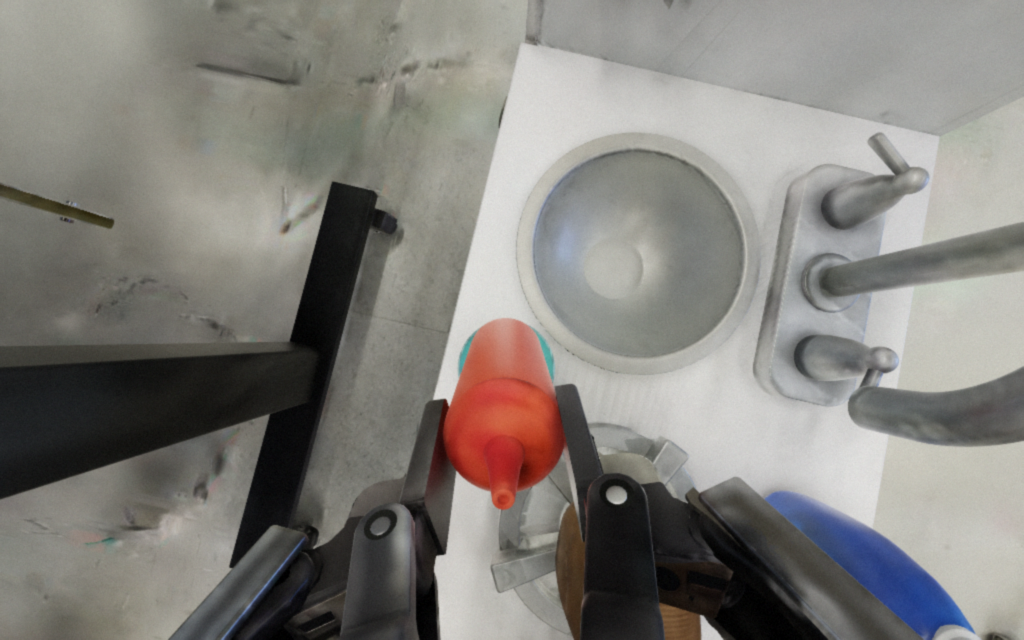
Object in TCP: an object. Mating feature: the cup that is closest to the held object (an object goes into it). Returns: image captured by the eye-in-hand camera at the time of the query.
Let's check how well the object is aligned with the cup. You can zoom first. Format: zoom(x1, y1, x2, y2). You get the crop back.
zoom(370, 180, 750, 560)
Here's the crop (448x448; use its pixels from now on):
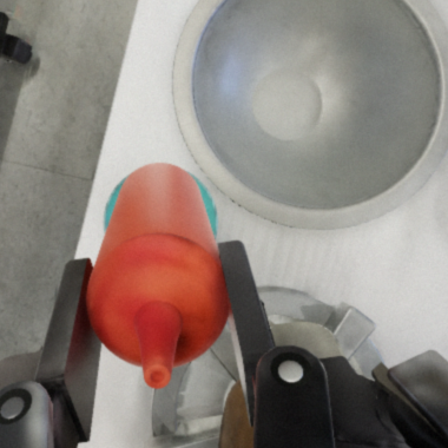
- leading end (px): (160, 202)
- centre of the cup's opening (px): (160, 222)
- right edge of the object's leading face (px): (201, 202)
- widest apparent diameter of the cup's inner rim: 111 px
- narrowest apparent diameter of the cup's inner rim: 109 px
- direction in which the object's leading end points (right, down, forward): [-0.01, -0.21, 0.98]

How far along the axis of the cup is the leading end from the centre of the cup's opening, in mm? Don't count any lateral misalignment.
Unclear from nearly end-on: probably 0 to 14 mm. A look from the side would settle it.
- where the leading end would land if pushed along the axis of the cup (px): (160, 202)
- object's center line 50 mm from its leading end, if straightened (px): (159, 205)

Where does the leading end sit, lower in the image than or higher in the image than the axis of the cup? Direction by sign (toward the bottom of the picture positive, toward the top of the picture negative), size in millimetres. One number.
-9

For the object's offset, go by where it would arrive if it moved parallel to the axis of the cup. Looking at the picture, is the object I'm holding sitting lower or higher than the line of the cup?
higher

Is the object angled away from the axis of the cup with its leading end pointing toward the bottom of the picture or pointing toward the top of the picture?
up

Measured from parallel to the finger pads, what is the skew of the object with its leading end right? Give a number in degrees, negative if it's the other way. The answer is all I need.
-1
